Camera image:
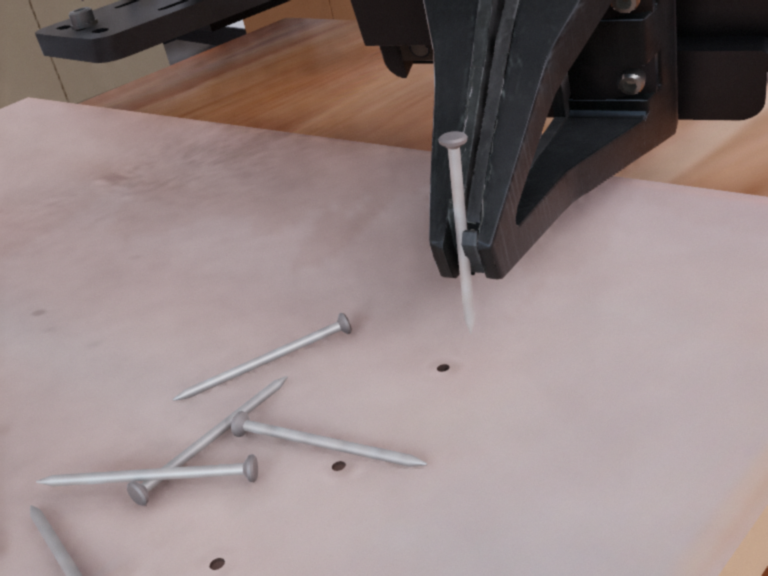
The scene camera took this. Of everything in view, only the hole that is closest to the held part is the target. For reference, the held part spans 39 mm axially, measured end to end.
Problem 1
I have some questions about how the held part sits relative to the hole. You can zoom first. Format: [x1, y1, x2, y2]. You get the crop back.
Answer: [390, 170, 610, 390]
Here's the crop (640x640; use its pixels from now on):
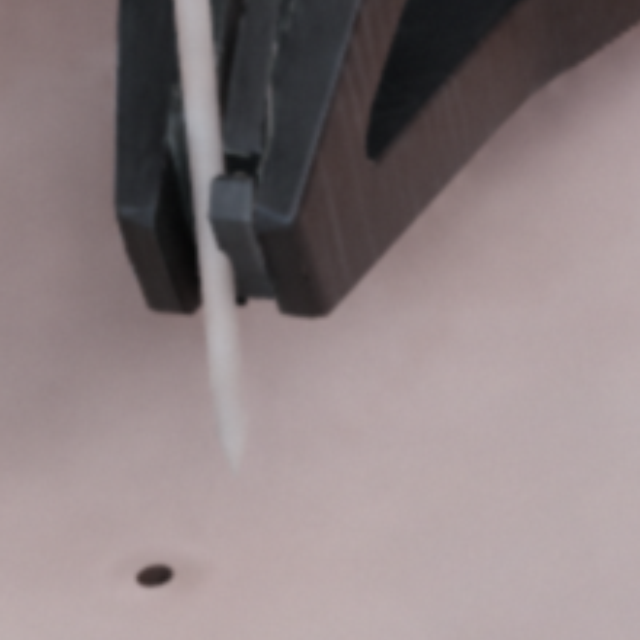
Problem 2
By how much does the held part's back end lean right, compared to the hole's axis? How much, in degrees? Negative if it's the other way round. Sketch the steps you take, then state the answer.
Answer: Bottom at (235, 474)
30 mm back along its center line: (195, 37)
If it were straight, that would be at (152, 44)
The difference has a component of 43.0 px right
At about 17.38 px/mm, that's 43.0 / 17.38 = 2.5 mm
Its back end leans asin(2.5 / 30) = 5° that way, so its bottom points left
Answer: +5
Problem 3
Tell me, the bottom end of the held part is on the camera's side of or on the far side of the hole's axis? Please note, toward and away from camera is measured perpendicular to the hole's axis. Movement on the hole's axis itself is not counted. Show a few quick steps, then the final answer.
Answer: Bottom at (235, 474), hole at (154, 576)
Gap along the axis ≈ 7.1 mm
Pushed straight in, it lands at (252, 565)
Its miss has a component of 8.9 px towards the camera
Scale that way ≈ 8.79 px/mm
Offset = 8.9 / 8.79 = 1.0 mm
Answer: Camera's side
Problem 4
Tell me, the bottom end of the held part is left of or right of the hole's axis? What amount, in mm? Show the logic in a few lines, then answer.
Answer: Bottom at (235, 474), hole at (154, 576)
Gap along the axis ≈ 7.1 mm
Pushed straight in, it lands at (252, 565)
Its miss has a component of 98.2 px right
Scale that way ≈ 15.52 px/mm
Offset = 98.2 / 15.52 = 6.3 mm
Answer: Right, 6.3 mm
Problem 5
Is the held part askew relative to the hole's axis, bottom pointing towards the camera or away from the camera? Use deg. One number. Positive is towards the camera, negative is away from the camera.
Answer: 0
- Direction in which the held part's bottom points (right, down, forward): [0.12, 0.86, 0.49]
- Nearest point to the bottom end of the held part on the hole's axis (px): (135, 486)
